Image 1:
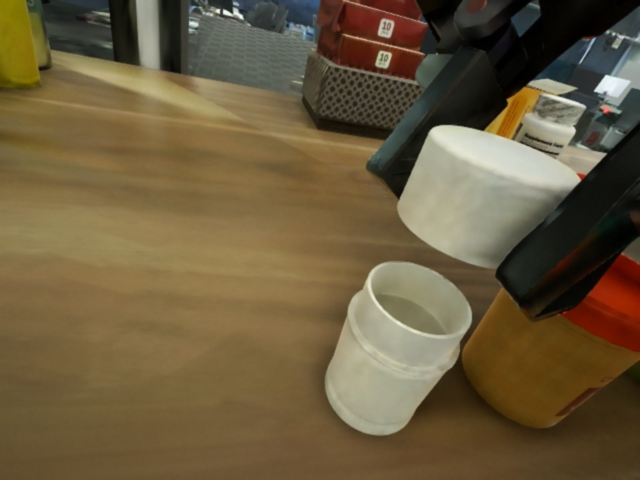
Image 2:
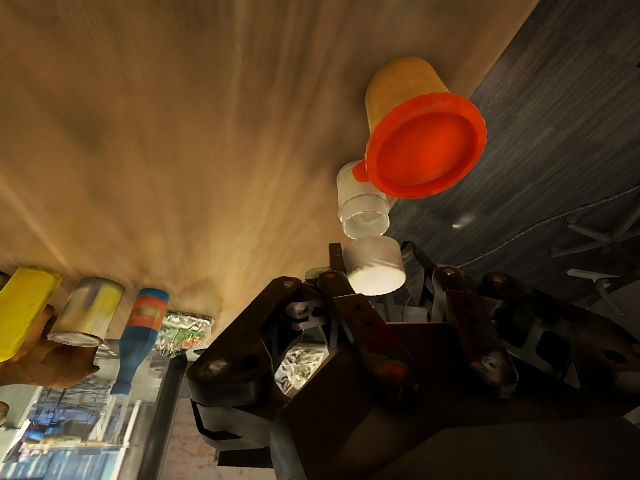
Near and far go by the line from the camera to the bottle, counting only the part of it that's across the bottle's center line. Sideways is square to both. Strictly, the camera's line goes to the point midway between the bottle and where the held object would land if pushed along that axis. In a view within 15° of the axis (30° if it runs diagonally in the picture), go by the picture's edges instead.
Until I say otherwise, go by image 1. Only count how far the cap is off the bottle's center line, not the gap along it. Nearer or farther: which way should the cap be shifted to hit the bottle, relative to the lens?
Nearer

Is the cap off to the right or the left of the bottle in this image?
The right

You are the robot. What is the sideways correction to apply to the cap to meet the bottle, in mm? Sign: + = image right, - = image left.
-1.4 mm
